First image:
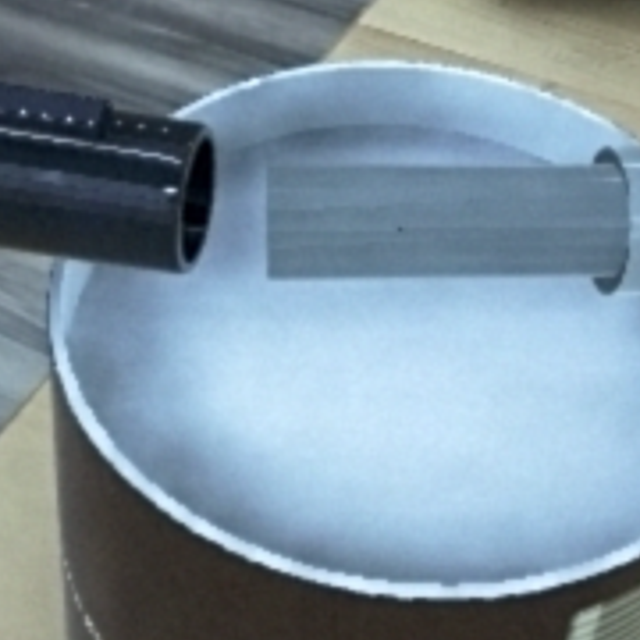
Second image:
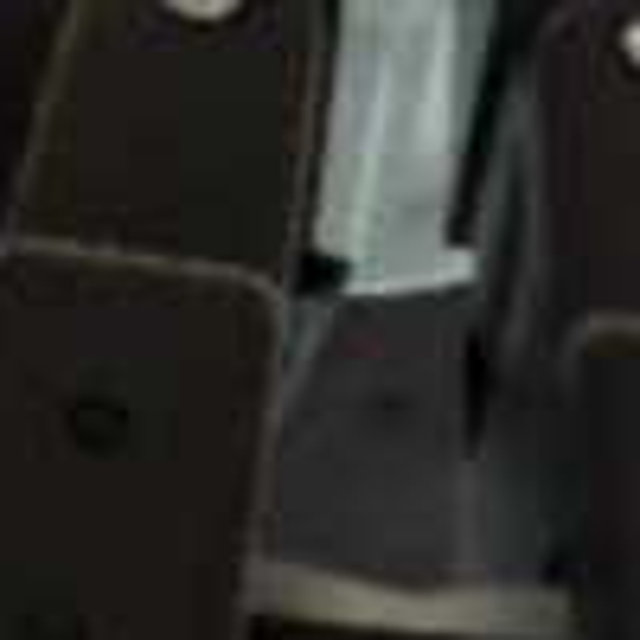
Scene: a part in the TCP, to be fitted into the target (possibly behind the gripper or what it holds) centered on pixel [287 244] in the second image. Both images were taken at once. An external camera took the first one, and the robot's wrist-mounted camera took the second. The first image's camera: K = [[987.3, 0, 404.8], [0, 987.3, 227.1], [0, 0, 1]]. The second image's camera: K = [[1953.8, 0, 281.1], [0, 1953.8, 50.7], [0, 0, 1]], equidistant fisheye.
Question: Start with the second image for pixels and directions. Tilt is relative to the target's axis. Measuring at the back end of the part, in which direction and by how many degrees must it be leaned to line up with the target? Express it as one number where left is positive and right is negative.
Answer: -11°
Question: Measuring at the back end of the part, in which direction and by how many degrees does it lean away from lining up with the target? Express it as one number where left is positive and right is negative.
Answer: +11°
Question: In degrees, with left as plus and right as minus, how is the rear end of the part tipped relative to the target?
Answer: +11°
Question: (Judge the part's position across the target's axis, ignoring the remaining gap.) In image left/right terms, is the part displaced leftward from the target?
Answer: No
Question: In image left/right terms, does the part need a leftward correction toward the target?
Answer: Yes
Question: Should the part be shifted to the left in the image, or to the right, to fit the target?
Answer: It should be shifted to the left.
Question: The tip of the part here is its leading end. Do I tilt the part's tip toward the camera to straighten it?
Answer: Yes.
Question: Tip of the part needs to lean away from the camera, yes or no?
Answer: No
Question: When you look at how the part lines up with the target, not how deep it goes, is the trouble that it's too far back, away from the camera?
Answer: No
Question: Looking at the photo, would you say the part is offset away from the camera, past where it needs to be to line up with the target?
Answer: No
